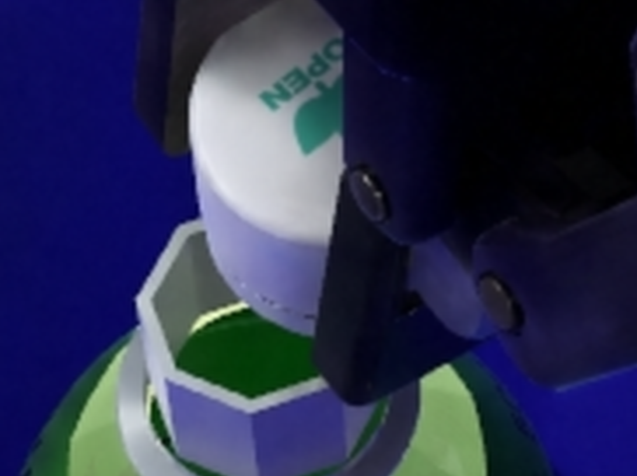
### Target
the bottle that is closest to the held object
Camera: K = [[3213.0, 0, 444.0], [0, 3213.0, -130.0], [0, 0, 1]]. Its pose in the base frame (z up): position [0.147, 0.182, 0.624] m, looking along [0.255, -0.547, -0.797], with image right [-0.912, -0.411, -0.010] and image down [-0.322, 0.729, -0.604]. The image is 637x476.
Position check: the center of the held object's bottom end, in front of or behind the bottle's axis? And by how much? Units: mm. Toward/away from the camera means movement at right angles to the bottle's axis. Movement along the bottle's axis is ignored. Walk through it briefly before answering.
Leading end at [351, 207], bottle at [258, 302]
Gap along the axis ≈ 4.6 mm
Pushed straight on, it lands at [352, 231]
Its miss has a component of 62.4 px away from the viewer
Scale that way ≈ 8.57 px/mm
Offset = 62.4 / 8.57 = 7.3 mm
Final answer: 7.3 mm behind

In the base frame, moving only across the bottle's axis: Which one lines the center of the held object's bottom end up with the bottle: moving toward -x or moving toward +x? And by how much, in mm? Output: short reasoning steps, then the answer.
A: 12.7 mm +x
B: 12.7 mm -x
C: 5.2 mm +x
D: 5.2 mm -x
Move to the right ≈ -10.2 mm, along [-0.87, -0.50, 0.00]
Move away from the viewer ≈ -7.3 mm, along [0.50, -0.87, 0.00]
x: -10.2 × -0.87 + -7.3 × 0.5 = 5.2 mm
Final answer: C

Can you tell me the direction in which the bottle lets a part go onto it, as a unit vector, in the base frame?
[0.00, 0.00, -1.00]

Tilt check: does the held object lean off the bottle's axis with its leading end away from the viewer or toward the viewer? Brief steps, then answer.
Leading end at [351, 207]
20 mm back along its center line: [342, 109]
If it were straight, that would be at [344, 99]
The difference has a component of 9.5 px toward the viewer
At about 8.75 px/mm, that's 9.5 / 8.75 = 1.1 mm
Its top leans asin(1.1 / 20) = 3° that way, so its leading end points away from the viewer
Final answer: Away

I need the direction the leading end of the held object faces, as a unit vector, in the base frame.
[0.02, -0.05, -1.00]

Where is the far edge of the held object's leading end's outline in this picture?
[338, 80]

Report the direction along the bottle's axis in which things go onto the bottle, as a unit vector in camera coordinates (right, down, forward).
[0.01, 0.60, 0.80]
